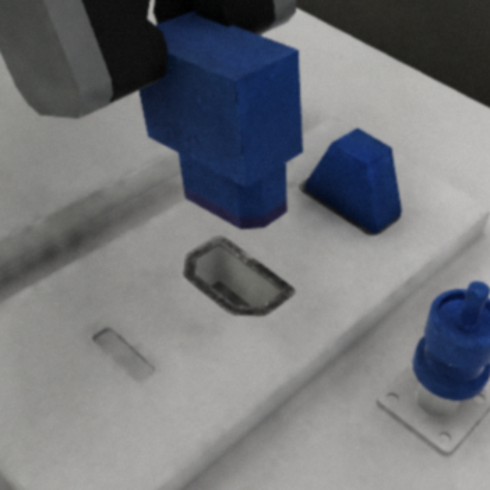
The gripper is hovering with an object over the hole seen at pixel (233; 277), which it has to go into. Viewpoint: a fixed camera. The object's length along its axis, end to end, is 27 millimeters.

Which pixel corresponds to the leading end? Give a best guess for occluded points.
(230, 202)
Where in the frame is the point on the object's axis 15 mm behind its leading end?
(222, 120)
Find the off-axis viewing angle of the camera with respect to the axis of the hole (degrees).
43°
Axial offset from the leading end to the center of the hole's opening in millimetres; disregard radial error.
31 mm
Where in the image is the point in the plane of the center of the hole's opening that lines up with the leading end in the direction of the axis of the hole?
(227, 324)
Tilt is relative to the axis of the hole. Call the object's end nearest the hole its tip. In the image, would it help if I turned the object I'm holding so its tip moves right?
No
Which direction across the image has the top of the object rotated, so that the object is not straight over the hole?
Left
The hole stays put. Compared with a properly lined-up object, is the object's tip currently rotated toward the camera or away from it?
The tip is rotated 5° toward the camera.
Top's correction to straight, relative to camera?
5° toward the camera.
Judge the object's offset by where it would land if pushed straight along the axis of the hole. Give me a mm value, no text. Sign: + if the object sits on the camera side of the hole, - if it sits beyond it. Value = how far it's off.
12
